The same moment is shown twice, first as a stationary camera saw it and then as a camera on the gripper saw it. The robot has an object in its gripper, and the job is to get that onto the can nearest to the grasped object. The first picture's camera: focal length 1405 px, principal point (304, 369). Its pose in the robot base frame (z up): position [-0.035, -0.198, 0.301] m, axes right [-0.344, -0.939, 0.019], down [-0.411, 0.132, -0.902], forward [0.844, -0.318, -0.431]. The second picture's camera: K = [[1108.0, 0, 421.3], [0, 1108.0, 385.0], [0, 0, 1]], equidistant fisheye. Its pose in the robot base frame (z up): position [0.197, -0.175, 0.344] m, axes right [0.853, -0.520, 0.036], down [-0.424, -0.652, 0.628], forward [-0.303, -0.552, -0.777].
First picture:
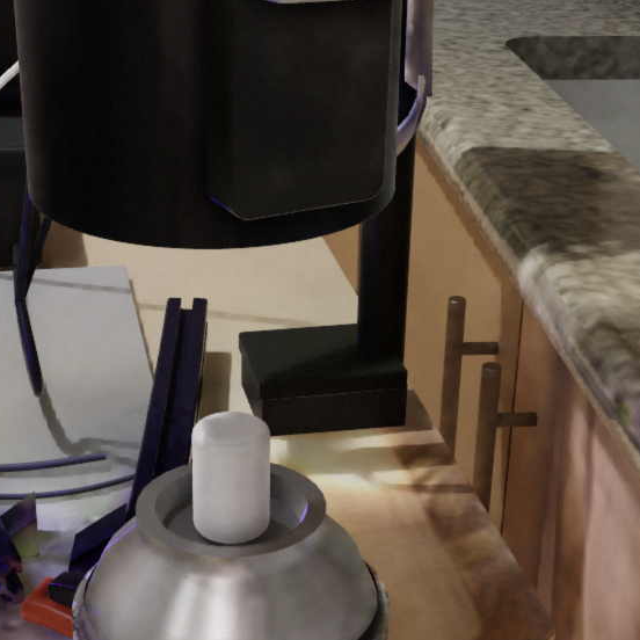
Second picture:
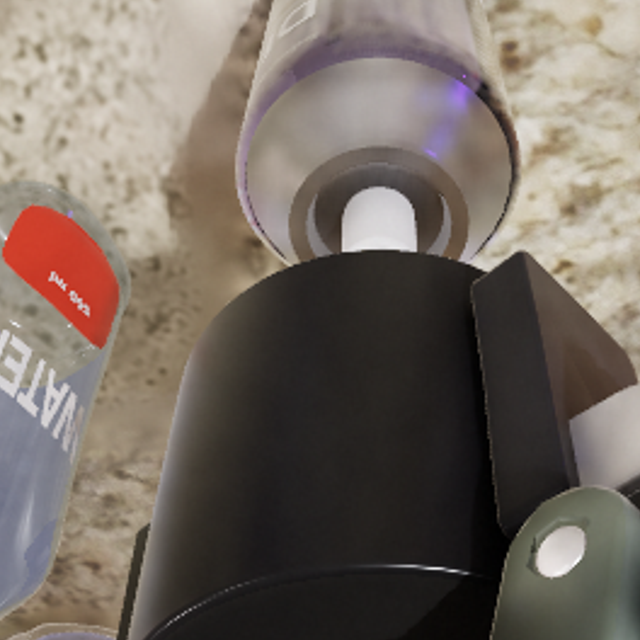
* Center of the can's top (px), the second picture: (379, 273)
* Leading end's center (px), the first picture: (213, 184)
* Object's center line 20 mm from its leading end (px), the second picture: (382, 538)
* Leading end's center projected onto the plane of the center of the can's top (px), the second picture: (380, 259)
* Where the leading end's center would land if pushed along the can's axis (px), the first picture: (215, 423)
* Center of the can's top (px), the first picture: (231, 426)
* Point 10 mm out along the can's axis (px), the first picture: (230, 367)
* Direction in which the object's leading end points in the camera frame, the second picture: [-0.03, -0.63, 0.78]
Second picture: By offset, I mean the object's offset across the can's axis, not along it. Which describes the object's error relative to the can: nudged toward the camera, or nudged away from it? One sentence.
It's nudged toward the camera.
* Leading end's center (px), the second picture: (382, 422)
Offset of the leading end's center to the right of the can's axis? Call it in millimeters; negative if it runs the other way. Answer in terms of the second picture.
0
